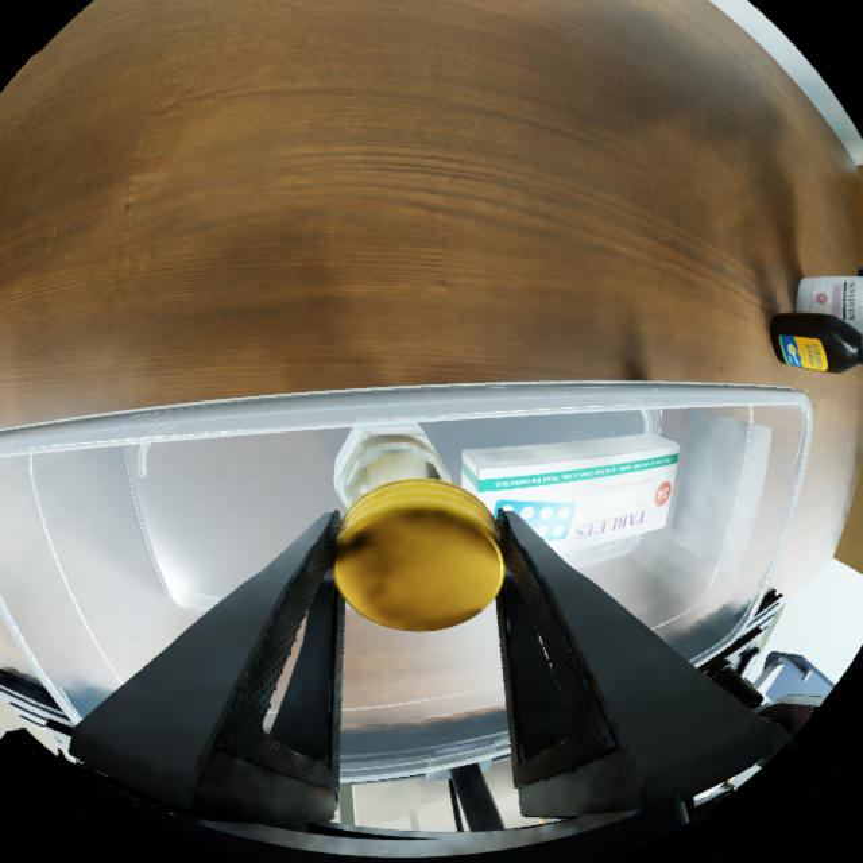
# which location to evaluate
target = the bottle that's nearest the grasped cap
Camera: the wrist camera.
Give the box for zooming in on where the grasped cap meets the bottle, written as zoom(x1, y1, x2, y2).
zoom(240, 380, 520, 660)
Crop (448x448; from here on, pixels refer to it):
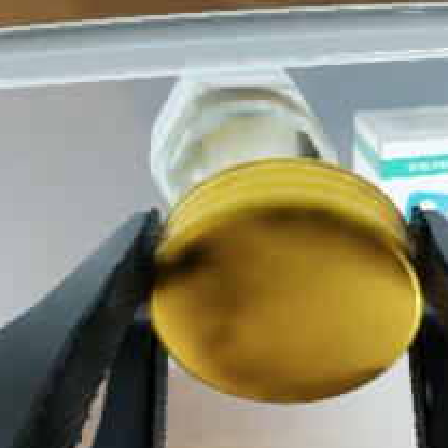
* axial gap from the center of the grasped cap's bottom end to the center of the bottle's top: 32.8 mm
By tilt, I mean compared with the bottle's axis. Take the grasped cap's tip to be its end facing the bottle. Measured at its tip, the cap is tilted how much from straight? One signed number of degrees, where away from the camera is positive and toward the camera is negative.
-4.1°
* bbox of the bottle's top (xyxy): [169, 109, 335, 265]
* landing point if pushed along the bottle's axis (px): [256, 190]
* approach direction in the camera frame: [-0.22, -0.22, 0.95]
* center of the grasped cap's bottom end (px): [285, 270]
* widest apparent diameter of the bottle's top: 168 px
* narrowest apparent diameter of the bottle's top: 153 px
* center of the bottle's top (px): [254, 191]
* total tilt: 13.3°
